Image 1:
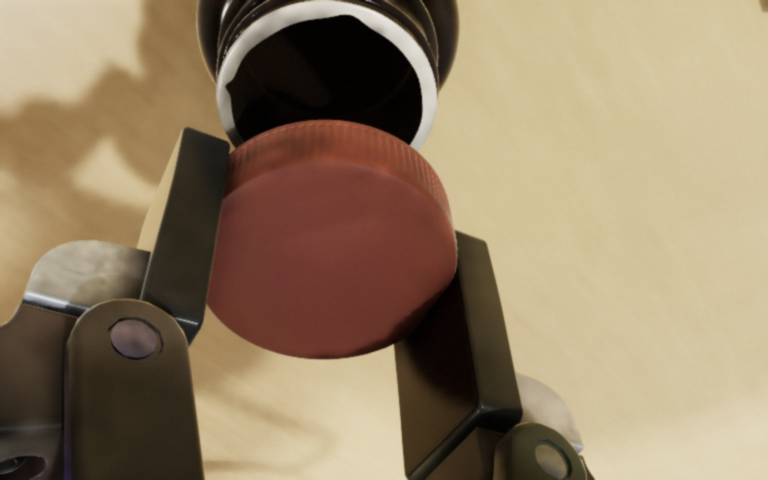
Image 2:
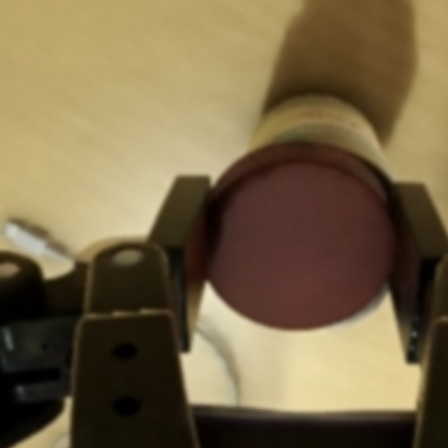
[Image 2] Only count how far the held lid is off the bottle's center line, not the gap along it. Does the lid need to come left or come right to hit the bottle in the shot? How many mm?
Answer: Right, 5.7 mm
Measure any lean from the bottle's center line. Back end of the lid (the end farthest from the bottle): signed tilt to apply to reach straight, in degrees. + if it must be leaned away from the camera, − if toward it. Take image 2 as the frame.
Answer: -4°
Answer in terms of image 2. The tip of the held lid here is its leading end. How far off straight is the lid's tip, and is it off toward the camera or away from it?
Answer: 4°, toward the camera
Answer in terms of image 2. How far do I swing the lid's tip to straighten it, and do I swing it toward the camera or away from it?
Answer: 4°, away from the camera
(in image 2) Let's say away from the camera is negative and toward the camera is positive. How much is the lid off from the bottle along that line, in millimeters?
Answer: +16.2 mm
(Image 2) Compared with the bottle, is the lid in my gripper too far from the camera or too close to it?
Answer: It's too close to the camera.
